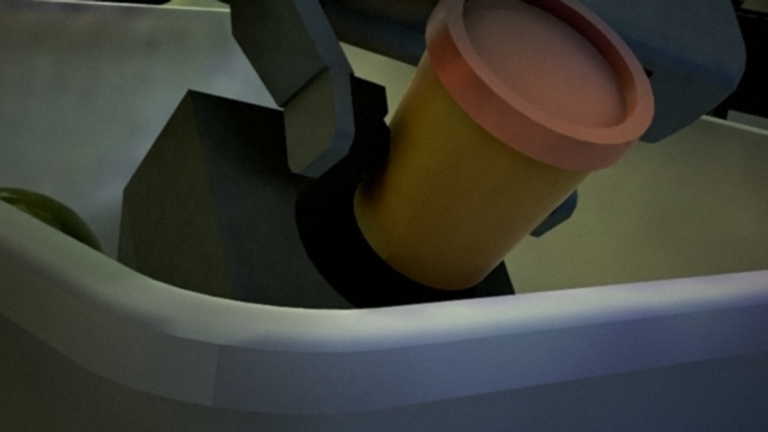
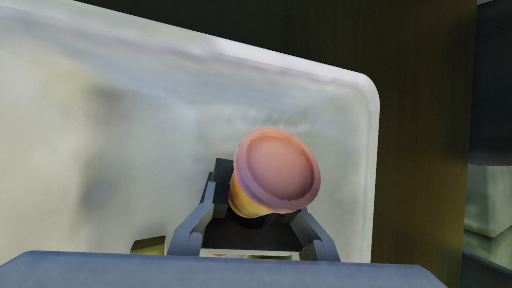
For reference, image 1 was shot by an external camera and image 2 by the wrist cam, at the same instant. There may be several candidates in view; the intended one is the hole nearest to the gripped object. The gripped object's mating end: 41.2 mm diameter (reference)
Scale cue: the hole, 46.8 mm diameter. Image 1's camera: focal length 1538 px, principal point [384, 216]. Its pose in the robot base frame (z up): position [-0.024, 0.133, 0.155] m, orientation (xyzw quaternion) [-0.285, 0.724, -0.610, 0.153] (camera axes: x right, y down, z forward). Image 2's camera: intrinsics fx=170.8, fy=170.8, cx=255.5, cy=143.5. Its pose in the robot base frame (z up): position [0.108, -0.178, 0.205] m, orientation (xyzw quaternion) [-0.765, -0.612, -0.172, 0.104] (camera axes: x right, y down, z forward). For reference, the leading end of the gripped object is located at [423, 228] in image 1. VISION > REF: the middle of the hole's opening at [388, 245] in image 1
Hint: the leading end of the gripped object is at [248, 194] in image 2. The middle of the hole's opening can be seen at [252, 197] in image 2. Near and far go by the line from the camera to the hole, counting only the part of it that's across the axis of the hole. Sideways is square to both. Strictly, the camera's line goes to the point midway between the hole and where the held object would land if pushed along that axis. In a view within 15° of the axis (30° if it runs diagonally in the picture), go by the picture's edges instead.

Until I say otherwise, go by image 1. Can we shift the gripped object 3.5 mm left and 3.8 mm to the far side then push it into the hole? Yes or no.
No. That move goes the wrong way. Swing the gripped object's back end 3° right, pivoting on its leading end. Move the gripped object 3.5 mm left and 3.8 mm to the near side. Then guide it straight in.

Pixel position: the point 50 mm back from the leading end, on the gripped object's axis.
[539, 71]

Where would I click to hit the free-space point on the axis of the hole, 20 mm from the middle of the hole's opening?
[435, 189]

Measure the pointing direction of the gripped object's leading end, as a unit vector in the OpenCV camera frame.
[-0.45, 0.64, 0.62]

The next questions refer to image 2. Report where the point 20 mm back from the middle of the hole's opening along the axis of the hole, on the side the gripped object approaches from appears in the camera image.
[260, 188]

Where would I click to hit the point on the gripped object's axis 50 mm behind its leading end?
[277, 165]

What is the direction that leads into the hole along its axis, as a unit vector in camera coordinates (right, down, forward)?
[-0.30, 0.58, 0.76]

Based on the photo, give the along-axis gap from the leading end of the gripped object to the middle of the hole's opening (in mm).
7.2 mm

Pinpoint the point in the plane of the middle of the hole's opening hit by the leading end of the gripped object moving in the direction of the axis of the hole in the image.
[246, 197]

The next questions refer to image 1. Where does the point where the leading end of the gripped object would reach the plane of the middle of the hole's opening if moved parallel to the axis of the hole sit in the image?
[406, 247]
